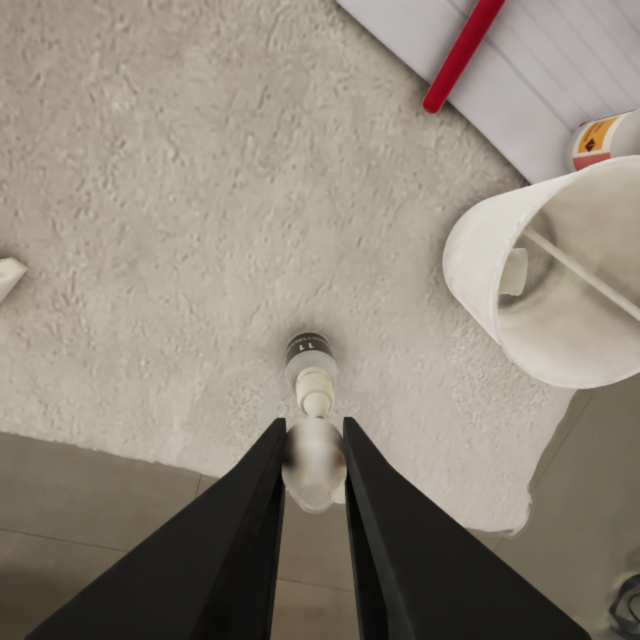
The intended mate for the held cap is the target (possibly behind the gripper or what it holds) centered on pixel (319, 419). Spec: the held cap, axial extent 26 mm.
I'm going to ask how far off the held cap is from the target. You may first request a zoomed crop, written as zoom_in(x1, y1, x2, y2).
zoom_in(230, 380, 410, 560)
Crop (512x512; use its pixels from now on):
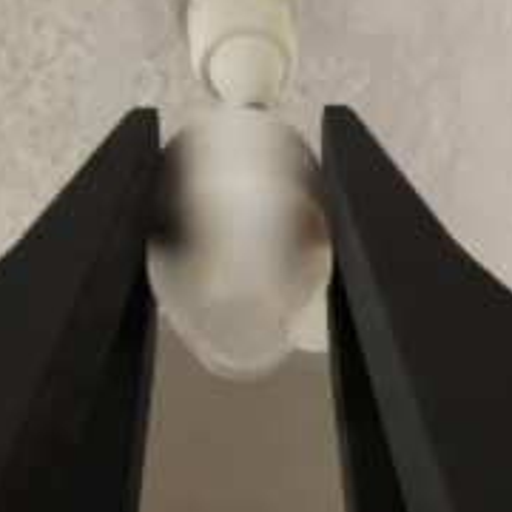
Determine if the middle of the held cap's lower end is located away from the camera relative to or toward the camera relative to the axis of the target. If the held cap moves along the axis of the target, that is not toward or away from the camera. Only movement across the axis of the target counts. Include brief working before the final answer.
Leading end at (237, 185), target at (253, 112)
Gap along the axis ≈ 3.8 mm
Pushed straight on, it lands at (235, 164)
Its miss has a component of 49.7 px away from the camera
Scale that way ≈ 7.26 px/mm
Offset = 49.7 / 7.26 = 6.8 mm
Final answer: away
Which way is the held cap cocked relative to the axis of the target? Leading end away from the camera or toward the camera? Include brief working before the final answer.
If it were straight, the held cap would be seen about 39° from end-on
It's seen about 30° from end-on
Its tail end leans 39 - 30 = 9° toward the camera, so its leading end points away from the camera
Final answer: away
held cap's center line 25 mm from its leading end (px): (243, 333)
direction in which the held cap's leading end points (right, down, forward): [-0.04, -0.17, 0.98]
